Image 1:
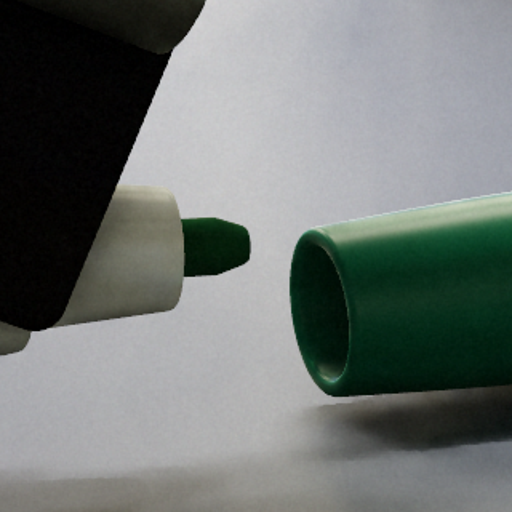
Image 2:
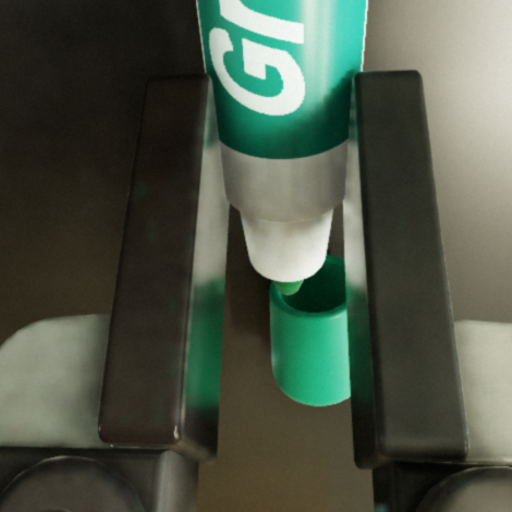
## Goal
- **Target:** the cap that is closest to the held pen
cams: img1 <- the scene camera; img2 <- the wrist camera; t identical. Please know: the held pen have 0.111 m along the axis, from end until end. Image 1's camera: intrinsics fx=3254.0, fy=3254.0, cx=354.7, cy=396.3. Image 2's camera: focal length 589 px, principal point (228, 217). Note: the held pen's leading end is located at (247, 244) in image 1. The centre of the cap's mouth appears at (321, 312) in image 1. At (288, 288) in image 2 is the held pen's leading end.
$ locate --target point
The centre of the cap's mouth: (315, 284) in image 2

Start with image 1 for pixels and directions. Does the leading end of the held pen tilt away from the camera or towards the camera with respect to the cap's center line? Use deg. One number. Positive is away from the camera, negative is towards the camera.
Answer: -4

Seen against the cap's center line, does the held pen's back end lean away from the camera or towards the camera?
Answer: Away
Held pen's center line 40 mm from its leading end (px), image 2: (281, 42)
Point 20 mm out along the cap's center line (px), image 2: (304, 191)

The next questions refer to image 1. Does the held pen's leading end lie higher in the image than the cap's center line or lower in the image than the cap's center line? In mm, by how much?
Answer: Higher, 7.0 mm
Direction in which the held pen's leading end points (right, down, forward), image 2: [0.08, 0.75, 0.66]
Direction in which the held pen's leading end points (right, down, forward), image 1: [0.96, -0.06, 0.28]
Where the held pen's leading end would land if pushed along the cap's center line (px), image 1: (334, 232)

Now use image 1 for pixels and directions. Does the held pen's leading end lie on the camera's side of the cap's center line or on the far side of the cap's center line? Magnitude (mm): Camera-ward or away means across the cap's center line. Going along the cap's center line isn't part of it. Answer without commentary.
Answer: Camera's side, 6.5 mm

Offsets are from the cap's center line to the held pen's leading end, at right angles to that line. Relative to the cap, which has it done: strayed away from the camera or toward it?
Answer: toward
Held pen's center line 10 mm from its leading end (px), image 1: (138, 249)
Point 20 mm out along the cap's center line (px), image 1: (114, 343)
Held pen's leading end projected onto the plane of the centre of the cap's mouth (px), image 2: (294, 324)

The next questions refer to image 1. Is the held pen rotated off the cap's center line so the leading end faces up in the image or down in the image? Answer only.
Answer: Down

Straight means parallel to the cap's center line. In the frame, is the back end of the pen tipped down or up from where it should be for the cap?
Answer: up
